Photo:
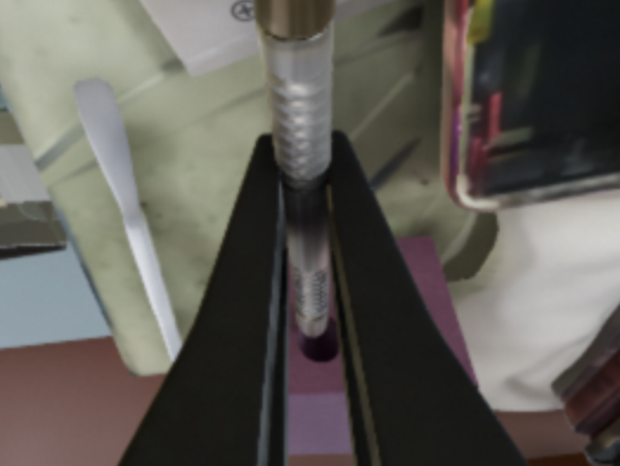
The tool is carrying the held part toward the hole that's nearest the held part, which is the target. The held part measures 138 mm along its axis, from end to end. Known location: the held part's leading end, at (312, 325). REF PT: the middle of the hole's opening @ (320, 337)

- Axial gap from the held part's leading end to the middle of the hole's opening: 2.9 mm
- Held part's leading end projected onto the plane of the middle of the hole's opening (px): (313, 330)
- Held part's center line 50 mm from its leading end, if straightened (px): (300, 211)

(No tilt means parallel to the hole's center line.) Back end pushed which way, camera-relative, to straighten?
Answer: Away from the camera.

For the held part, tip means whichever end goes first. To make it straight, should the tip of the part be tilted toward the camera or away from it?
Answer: The tip should be tilted 11° toward the camera.

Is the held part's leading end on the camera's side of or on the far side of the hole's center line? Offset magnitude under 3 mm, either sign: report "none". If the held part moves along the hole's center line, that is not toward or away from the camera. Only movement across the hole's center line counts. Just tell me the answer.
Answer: none

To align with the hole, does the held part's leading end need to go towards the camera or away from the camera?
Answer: Towards

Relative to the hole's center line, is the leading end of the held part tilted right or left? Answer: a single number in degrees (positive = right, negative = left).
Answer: -1
